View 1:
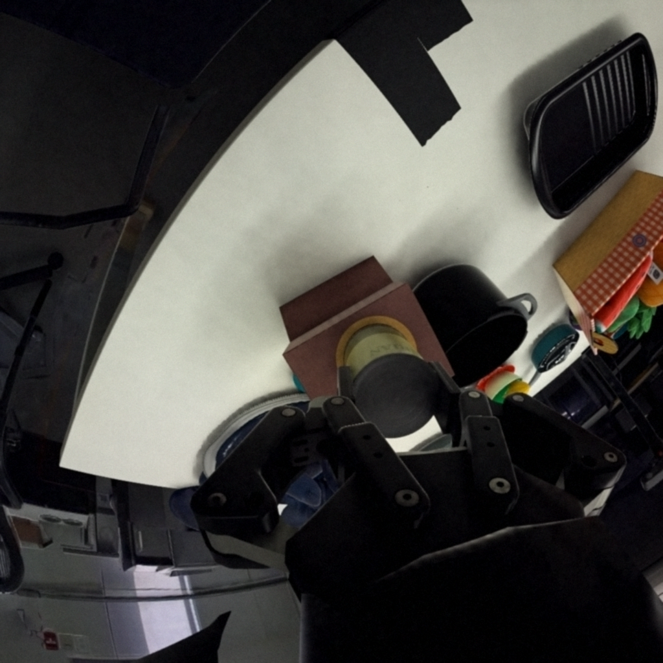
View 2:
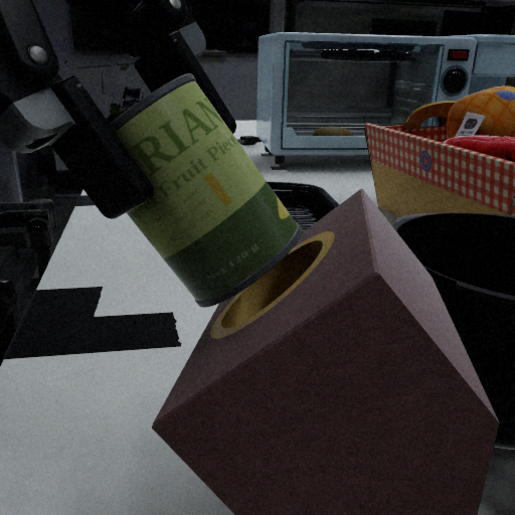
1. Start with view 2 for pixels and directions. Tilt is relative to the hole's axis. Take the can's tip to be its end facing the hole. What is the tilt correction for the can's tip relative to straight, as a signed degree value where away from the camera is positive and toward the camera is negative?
-4°

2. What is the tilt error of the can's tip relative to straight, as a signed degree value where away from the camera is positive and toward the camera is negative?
+4°

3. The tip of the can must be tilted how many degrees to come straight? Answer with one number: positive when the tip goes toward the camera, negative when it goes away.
+4°

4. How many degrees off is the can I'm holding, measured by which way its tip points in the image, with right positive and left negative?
-3°

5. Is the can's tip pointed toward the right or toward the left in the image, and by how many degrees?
Toward the left, 3°

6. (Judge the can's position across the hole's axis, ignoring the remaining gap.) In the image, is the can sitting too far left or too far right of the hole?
Left

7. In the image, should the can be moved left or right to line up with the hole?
Right
